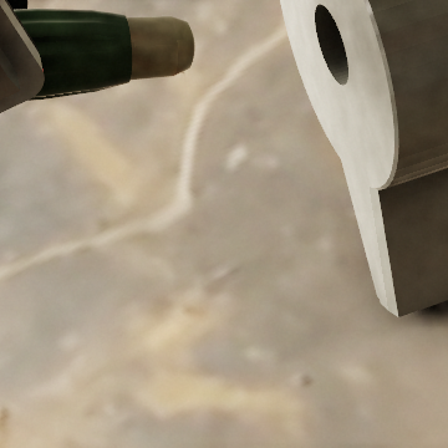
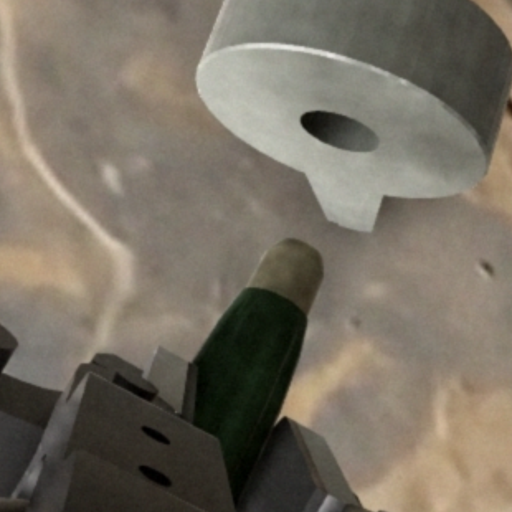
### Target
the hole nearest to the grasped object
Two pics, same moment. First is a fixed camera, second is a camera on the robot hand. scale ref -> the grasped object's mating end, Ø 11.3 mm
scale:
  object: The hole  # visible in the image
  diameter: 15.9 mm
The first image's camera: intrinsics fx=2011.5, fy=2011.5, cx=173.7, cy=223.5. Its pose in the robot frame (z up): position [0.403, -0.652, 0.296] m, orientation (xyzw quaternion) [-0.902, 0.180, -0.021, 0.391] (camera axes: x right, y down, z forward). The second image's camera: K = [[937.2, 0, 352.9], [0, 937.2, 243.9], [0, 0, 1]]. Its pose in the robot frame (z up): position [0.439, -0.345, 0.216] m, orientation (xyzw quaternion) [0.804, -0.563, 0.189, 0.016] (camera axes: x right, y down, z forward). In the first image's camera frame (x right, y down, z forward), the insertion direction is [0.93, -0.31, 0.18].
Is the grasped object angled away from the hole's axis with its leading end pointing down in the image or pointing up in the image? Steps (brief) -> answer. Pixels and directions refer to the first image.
Leading end at (193, 44)
20 mm back along its center line: (84, 51)
If it were straight, that would be at (89, 77)
The difference has a component of 26.1 px up in the image
At about 5.55 px/mm, that's 26.1 / 5.55 = 4.7 mm
Its rear end leans asin(4.7 / 20) = 14° that way, so its leading end points down in the image
=> Down
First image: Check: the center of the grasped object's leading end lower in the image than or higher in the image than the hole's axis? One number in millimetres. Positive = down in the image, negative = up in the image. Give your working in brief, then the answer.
Leading end at (193, 44), hole at (331, 44)
Gap along the axis ≈ 26.4 mm
Pushed straight in, it lands at (326, 2)
Its miss has a component of 41.9 px up in the image
Scale that way ≈ 5.38 px/mm
Offset = 41.9 / 5.38 = 7.8 mm
=> -7.8
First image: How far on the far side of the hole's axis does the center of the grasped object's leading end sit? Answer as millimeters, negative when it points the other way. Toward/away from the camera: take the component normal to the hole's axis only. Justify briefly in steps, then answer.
The first image: leading end at (193, 44), hole at (331, 44)
The second image: leading end at (302, 248), hole at (339, 132)
Let g be the gap along the axis, d the offset away from the first image's camera, and s the offset downward in the first image
s ≈ -7.8 mm
In the first image it looks 24.0 mm out along the axis: 0.96 g + 0.28 d = 24.0
In the second image it looks 0.4 mm across the axis (right is positive): -0.87 d + 0.49 s = 0.4
Solving: g = 26.4 mm, d = -4.9 mm
=> -4.9
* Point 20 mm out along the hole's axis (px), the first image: (232, 76)
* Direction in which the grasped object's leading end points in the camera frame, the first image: [0.98, -0.08, 0.19]
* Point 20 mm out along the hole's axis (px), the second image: (307, 228)
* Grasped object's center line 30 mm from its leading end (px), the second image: (227, 401)
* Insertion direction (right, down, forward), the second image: [0.29, -0.91, 0.29]
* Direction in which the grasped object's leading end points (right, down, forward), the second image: [0.37, -0.80, 0.48]
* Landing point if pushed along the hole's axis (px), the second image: (348, 114)
